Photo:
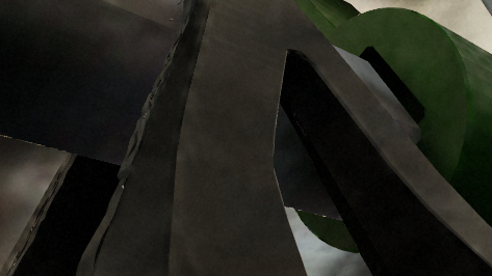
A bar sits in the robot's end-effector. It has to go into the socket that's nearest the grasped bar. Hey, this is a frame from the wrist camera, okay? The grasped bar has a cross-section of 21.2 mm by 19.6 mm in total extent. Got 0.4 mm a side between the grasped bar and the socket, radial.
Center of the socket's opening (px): (359, 118)
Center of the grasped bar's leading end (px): (354, 137)
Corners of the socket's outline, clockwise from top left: (369, 43), (428, 111), (348, 203), (304, 124)
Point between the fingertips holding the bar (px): (186, 53)
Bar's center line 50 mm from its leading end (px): (95, 43)
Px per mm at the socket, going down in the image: 5.5
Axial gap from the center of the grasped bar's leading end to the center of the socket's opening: 4.1 mm
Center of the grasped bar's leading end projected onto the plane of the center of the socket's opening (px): (369, 143)
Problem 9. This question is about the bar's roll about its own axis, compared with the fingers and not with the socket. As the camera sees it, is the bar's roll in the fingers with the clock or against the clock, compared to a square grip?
against the clock
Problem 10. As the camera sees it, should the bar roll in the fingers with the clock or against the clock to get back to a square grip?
with the clock
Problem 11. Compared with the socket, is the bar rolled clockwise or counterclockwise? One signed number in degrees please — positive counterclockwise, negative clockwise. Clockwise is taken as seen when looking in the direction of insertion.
-1.1
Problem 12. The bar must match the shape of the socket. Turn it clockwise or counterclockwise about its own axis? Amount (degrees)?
Counterclockwise, 1.1 degrees
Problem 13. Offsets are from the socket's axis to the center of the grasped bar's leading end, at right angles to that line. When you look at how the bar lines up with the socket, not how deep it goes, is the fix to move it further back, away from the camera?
Yes
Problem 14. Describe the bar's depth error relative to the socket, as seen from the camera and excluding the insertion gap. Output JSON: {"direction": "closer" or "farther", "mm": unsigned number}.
{"direction": "closer", "mm": 4.2}
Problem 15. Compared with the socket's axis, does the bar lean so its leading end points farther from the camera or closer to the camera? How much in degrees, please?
Farther, 1.3 degrees
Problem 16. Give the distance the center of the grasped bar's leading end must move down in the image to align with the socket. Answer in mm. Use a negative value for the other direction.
-3.4
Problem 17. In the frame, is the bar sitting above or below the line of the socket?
Below
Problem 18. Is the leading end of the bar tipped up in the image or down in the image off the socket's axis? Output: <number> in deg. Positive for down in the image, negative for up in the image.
-0.6
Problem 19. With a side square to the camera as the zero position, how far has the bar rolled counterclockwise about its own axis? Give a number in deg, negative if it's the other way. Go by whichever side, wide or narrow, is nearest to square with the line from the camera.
-30.9
